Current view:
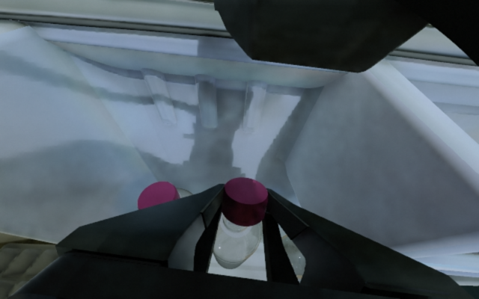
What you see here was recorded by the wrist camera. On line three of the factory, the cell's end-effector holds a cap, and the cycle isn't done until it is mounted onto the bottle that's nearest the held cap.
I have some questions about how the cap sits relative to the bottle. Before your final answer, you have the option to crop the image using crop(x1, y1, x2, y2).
crop(190, 170, 290, 270)
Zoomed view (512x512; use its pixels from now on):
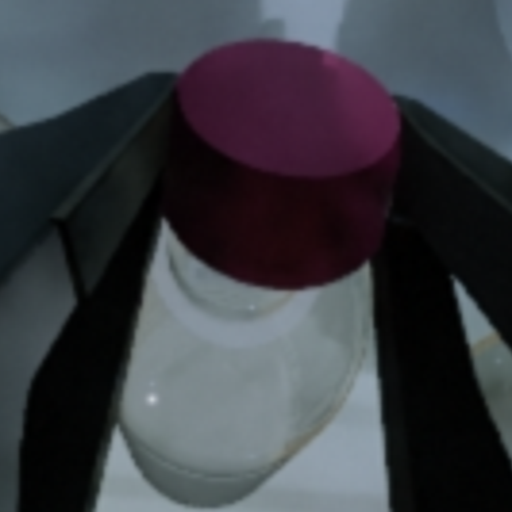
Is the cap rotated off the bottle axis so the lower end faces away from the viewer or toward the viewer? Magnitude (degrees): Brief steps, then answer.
Lower end at (272,195)
10 mm back along its center line: (282,136)
If it were straight, that would be at (279,166)
The difference has a component of 33.6 px away from the viewer
At about 7.43 px/mm, that's 33.6 / 7.43 = 4.5 mm
Its top leans asin(4.5 / 10) = 27° that way, so its lower end points toward the viewer
=> 27° toward
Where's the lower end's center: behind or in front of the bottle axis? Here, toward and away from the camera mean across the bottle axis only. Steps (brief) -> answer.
Lower end at (272,195), bottle at (242,225)
Gap along the axis ≈ 28.1 mm
Pushed straight on, it lands at (255,258)
Its miss has a component of 28.5 px toward the viewer
Scale that way ≈ 6.26 px/mm
Offset = 28.5 / 6.26 = 4.6 mm
=> in front
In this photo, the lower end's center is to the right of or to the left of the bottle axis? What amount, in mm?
3.4 mm right
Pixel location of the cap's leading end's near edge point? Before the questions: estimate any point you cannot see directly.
(250,289)
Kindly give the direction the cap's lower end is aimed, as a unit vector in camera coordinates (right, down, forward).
[-0.13, 0.93, 0.34]
